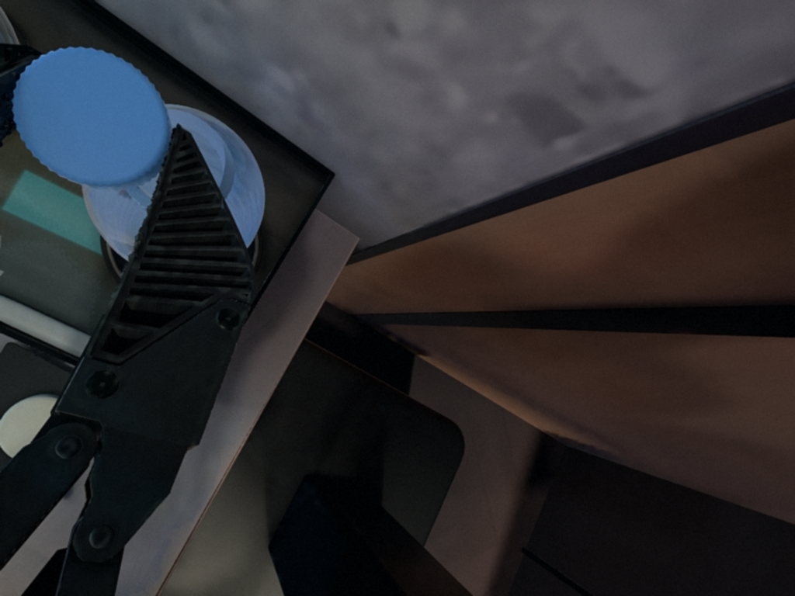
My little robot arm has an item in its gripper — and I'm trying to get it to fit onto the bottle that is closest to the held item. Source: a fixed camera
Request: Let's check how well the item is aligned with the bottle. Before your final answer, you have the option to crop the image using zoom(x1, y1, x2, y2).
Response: zoom(0, 0, 390, 390)
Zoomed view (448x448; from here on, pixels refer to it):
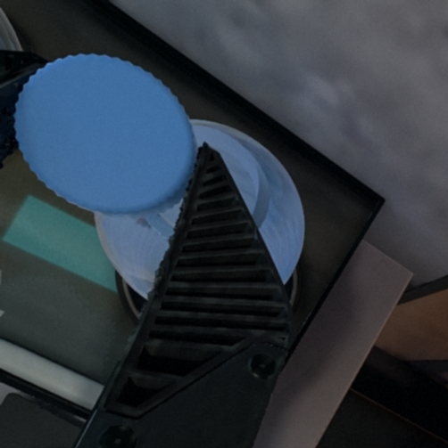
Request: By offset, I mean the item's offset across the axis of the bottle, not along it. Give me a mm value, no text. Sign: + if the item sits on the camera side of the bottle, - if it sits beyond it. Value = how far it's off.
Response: -5.9
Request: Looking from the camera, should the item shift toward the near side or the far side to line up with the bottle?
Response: Near side
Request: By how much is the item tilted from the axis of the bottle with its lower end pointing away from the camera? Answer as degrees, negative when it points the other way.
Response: 10
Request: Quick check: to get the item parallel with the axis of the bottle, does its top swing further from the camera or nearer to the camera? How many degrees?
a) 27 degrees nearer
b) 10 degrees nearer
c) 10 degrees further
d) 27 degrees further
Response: c
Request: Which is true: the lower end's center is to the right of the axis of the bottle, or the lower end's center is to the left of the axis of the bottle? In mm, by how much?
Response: Left, 14.9 mm
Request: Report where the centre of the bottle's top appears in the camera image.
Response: (203,177)
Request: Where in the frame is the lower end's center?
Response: (122,148)
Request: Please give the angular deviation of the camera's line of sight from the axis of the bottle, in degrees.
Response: 18 degrees
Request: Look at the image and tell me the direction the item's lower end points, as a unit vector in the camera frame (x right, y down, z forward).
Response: [-0.39, -0.14, 0.91]
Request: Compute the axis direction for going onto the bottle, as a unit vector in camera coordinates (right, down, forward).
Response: [-0.41, 0.04, 0.91]
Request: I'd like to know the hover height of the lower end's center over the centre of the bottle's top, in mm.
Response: 6.3 mm
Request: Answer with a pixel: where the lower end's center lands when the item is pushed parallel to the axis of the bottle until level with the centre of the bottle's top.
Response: (126,159)
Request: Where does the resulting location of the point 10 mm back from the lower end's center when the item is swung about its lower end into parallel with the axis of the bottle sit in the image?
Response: (113,130)
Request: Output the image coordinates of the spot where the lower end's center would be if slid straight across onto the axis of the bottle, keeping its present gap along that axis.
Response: (202,168)
